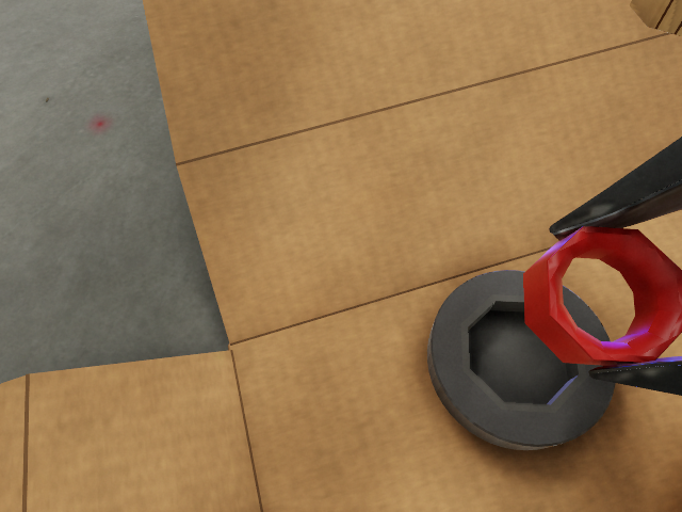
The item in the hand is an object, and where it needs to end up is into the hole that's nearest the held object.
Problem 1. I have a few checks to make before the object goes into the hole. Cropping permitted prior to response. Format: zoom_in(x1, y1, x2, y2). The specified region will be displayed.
zoom_in(332, 120, 682, 470)
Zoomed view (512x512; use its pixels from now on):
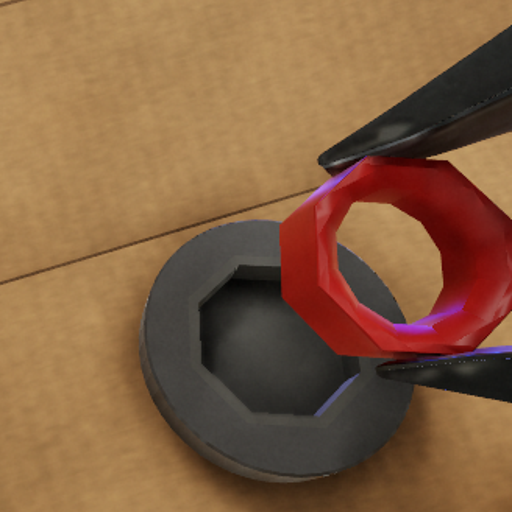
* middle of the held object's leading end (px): [368, 267]
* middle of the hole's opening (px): [277, 336]
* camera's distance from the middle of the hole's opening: 16.4 cm
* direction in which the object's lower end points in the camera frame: [-0.01, 0.26, 0.97]
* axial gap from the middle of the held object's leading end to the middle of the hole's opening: 31 mm
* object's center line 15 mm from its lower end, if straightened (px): [406, 232]
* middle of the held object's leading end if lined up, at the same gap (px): [327, 287]
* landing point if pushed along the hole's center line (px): [311, 319]

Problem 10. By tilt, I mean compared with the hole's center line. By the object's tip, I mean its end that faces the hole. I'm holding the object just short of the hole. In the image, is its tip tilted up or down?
Up

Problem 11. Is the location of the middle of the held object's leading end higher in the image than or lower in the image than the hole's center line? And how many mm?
higher, 4 mm

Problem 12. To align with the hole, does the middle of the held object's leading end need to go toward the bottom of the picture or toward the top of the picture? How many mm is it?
down, 4 mm
